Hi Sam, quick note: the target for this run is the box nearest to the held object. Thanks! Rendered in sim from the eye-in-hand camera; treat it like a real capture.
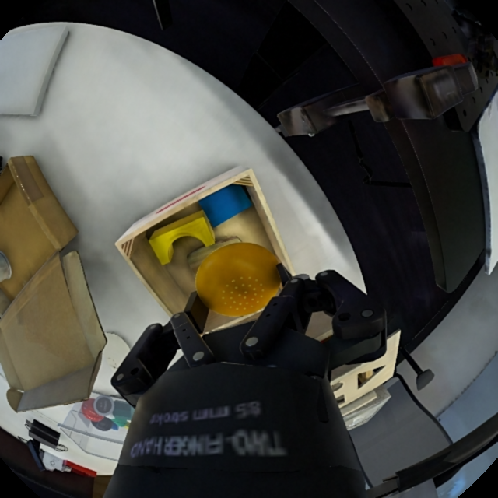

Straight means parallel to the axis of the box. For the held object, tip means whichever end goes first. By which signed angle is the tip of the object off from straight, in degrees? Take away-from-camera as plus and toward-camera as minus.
-6°
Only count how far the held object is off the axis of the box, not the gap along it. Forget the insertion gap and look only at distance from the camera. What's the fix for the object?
Move it toward the camera.
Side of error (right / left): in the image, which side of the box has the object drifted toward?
Right
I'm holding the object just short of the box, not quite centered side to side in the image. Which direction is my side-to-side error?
Rightward.
